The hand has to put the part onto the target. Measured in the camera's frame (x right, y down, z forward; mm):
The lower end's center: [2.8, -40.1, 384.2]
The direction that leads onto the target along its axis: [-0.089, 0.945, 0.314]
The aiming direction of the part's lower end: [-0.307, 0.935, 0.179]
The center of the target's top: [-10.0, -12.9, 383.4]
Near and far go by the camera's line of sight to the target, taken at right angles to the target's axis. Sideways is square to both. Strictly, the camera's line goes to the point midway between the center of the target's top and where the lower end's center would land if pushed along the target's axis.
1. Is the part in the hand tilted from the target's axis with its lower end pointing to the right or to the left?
Left
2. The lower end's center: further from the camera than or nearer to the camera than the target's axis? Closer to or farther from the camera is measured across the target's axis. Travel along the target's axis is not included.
Further
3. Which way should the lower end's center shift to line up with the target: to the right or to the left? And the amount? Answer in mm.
Left, 10 mm
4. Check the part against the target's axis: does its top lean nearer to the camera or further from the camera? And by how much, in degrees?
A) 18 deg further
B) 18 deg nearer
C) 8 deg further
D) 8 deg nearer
C
